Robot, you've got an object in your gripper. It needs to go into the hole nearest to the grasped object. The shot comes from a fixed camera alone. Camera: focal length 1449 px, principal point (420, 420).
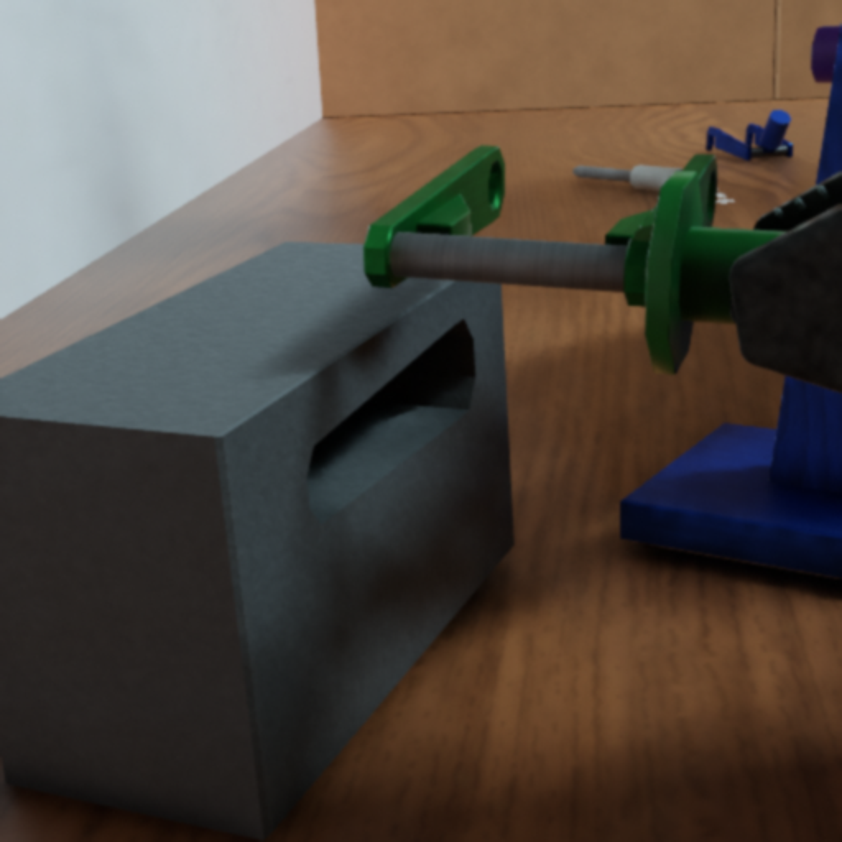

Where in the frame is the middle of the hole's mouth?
(401, 417)

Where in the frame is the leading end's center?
(431, 214)

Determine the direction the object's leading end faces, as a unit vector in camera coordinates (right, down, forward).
[-0.95, -0.10, 0.31]

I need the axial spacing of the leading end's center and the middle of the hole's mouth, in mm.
4

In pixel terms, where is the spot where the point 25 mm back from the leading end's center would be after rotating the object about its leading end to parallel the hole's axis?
(567, 217)

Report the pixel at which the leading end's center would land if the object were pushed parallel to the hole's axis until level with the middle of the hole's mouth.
(409, 213)

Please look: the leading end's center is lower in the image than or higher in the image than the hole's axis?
higher

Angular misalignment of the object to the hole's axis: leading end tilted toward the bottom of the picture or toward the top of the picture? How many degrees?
1° up

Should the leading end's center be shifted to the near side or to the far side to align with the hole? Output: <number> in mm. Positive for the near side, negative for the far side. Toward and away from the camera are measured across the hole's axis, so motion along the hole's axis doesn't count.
-1

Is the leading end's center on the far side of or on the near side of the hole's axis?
near side

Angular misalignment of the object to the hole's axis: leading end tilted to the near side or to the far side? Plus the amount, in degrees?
5° to the near side
